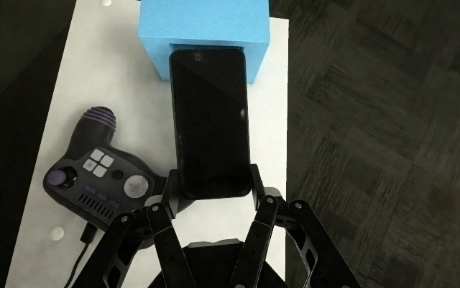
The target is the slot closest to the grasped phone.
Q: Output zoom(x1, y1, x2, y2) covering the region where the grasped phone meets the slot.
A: zoom(60, 0, 330, 270)
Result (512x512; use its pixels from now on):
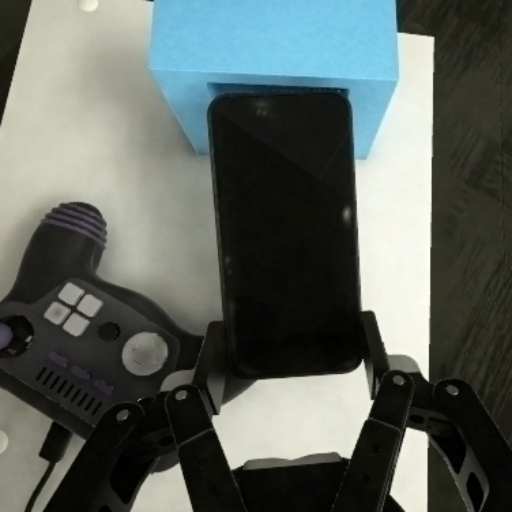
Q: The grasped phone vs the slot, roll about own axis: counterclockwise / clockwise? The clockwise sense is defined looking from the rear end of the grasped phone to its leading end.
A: counterclockwise
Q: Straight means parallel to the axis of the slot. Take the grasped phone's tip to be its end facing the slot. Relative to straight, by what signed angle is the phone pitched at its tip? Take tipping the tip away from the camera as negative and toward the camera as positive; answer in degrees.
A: +13°
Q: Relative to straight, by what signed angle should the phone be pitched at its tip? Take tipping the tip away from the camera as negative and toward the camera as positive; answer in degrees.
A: -13°
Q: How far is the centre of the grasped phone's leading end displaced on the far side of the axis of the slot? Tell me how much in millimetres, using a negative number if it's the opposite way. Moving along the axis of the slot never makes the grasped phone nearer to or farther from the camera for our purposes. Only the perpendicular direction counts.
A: -12.0
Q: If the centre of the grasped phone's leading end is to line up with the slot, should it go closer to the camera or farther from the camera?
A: farther
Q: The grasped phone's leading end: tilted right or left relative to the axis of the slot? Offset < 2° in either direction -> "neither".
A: left
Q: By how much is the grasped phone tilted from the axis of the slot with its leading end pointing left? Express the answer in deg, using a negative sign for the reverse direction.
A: 5
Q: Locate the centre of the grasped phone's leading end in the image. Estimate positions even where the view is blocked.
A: (279, 94)
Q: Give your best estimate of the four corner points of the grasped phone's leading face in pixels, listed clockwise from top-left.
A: (215, 92), (340, 87), (338, 96), (220, 101)
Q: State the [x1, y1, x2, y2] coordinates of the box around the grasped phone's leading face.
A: [215, 87, 340, 101]
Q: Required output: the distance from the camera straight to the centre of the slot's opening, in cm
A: 19.6 cm
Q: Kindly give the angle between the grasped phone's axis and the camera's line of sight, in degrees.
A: 66
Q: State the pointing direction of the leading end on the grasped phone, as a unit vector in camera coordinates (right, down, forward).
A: [-0.06, -1.00, -0.08]
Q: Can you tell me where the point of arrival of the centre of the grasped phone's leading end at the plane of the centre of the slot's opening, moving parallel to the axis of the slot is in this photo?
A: (279, 77)
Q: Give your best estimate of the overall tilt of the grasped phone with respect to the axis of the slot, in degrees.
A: 14
